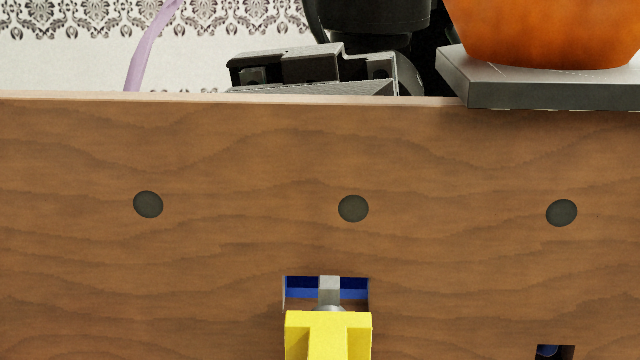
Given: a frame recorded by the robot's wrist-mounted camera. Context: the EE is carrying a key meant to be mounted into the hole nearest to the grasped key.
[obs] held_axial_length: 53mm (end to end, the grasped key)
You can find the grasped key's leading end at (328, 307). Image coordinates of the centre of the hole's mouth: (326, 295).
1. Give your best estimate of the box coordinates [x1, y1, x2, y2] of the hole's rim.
[282, 276, 370, 314]
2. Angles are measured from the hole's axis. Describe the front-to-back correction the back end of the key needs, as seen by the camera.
Leaning toward the camera
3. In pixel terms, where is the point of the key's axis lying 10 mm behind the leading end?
(328, 344)
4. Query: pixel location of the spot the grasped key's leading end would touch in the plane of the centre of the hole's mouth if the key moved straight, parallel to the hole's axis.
(329, 286)
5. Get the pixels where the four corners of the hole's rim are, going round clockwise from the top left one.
(282, 276), (370, 278), (368, 314), (283, 312)
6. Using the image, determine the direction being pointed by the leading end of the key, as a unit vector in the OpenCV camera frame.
[0.02, -0.48, 0.88]
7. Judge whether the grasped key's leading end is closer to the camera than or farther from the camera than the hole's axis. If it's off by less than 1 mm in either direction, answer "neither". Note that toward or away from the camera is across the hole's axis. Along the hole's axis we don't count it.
closer
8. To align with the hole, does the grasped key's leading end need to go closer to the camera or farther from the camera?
farther
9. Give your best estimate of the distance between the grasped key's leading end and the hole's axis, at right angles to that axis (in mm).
2
